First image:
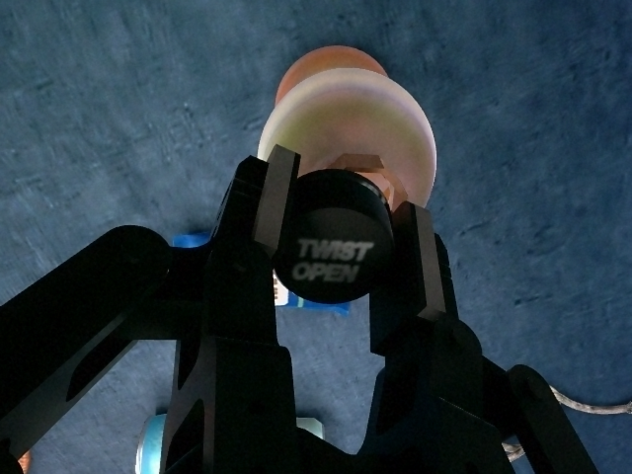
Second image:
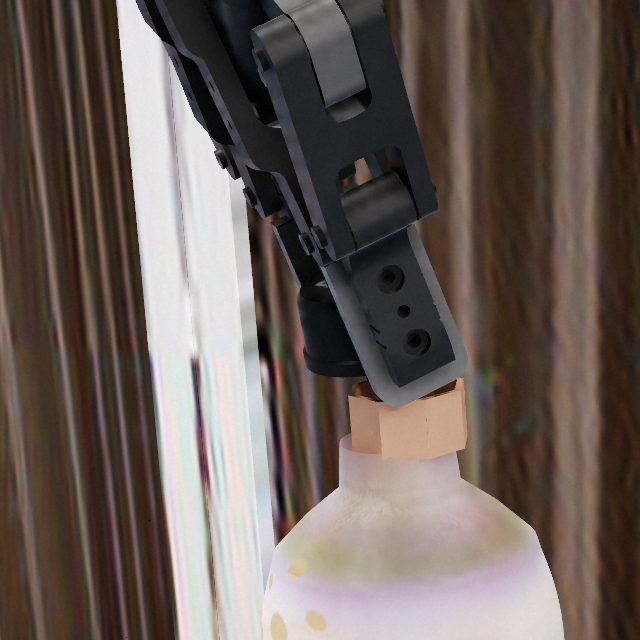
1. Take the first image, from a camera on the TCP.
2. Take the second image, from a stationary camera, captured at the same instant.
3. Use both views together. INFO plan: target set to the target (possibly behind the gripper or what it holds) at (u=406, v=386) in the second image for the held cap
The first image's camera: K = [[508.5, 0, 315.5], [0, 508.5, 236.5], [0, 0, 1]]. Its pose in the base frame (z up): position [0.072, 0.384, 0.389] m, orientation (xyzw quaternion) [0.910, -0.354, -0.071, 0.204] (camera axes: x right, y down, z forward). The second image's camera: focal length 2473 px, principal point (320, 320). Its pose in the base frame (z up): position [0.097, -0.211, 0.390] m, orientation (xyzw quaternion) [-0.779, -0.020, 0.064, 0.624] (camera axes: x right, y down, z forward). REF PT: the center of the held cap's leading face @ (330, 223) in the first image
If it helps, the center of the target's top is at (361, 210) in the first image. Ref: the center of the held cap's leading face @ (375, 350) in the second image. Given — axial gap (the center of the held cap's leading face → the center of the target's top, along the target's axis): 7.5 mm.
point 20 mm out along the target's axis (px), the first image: (369, 240)
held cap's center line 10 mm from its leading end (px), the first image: (332, 243)
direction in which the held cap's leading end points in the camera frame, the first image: [-0.02, -0.55, 0.83]
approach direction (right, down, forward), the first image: [-0.02, -0.42, 0.91]
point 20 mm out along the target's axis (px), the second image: (400, 301)
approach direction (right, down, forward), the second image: [0.07, 0.97, 0.21]
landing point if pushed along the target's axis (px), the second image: (377, 382)
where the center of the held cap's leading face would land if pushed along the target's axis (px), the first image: (329, 212)
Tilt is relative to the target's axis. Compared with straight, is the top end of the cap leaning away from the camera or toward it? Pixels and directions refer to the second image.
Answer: Toward
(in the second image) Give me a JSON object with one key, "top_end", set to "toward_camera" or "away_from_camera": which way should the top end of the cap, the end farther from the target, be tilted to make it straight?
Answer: {"top_end": "away_from_camera"}
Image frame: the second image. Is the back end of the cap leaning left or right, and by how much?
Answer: Left, 6°
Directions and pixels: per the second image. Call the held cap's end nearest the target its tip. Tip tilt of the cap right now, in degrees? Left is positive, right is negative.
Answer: -6°
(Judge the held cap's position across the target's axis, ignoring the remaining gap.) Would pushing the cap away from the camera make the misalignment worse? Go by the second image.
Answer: Yes
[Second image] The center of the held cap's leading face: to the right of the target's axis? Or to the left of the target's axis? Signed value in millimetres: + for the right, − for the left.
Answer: -6
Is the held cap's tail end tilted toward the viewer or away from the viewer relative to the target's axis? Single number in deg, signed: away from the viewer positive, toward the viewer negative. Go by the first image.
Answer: 9
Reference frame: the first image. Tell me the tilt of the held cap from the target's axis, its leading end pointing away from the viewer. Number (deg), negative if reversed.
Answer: -9
